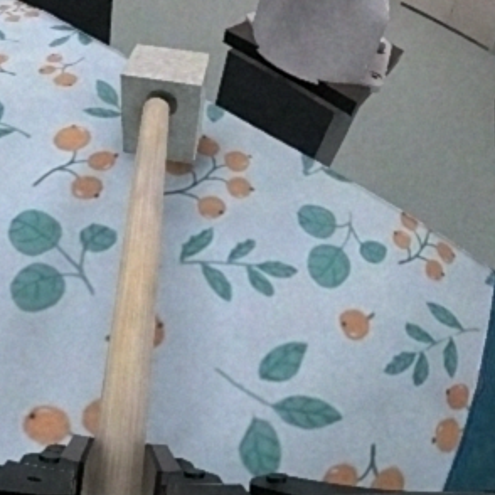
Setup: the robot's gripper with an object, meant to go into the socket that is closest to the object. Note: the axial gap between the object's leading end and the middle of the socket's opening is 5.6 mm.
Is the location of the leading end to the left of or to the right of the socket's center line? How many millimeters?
left, 2 mm
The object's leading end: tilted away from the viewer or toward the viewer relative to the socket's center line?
away
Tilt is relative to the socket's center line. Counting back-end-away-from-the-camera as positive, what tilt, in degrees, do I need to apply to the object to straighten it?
6 degrees
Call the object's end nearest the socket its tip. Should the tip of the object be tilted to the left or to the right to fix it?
The tip should be tilted to the right.
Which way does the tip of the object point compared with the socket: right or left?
Left
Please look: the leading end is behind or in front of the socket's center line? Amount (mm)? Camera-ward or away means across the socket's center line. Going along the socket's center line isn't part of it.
behind, 1 mm
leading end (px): [156, 108]
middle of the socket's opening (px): [161, 103]
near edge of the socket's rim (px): [166, 91]
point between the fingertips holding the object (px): [116, 473]
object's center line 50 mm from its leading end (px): [151, 157]
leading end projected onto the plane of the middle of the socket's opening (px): [158, 103]
